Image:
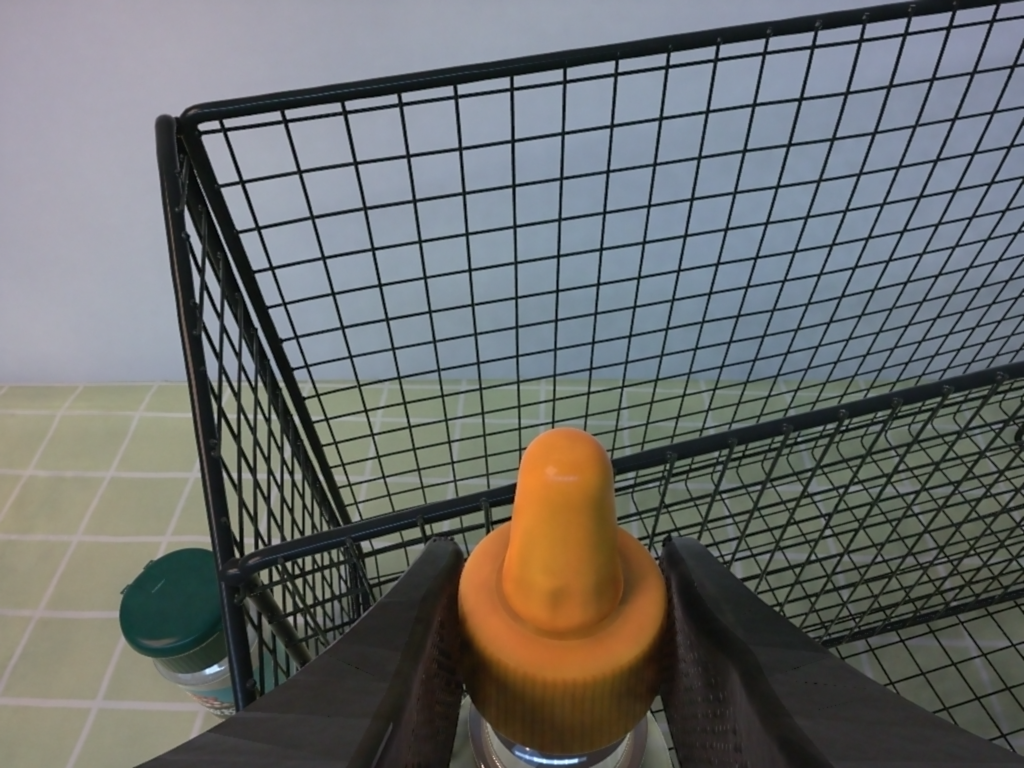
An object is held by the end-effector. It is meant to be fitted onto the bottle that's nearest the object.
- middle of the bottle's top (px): (558, 710)
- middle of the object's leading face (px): (559, 656)
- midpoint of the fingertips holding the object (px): (558, 589)
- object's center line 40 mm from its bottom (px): (565, 469)
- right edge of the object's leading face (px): (660, 665)
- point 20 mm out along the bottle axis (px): (560, 671)
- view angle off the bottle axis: 16°
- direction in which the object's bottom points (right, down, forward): [0.02, 0.82, 0.58]
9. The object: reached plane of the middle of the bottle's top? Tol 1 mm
no
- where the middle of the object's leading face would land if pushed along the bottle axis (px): (557, 694)
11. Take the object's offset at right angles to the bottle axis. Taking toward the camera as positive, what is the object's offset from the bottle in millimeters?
-2.7 mm
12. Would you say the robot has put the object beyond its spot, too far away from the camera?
Yes
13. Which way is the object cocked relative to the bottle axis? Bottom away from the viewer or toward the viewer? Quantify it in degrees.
toward, 13°
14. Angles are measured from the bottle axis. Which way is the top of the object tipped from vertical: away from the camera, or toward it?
away
